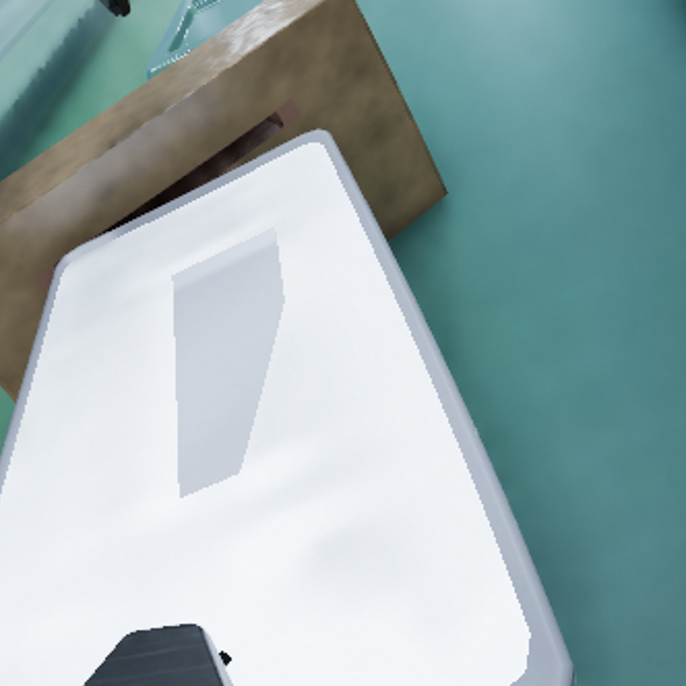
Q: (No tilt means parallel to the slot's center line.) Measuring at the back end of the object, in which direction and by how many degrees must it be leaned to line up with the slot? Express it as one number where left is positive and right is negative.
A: -16°
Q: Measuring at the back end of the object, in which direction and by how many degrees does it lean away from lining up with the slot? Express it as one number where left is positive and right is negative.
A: +16°
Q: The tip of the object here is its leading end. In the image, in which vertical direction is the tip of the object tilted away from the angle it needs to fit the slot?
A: Up
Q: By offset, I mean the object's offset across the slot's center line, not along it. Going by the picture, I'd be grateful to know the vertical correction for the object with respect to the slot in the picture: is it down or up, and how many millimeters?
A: Down, 8.3 mm
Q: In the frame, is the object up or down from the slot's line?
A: It's up from the line in the frame.
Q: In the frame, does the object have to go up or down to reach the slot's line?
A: It has to go down in the frame.
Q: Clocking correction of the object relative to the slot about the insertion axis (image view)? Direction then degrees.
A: CCW 2 deg
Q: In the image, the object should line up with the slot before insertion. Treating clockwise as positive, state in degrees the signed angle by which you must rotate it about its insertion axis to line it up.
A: -2°
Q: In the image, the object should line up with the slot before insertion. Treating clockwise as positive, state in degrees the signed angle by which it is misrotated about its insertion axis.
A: +2°
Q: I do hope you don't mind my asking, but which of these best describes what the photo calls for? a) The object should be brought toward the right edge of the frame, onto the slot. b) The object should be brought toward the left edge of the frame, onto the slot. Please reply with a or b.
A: a
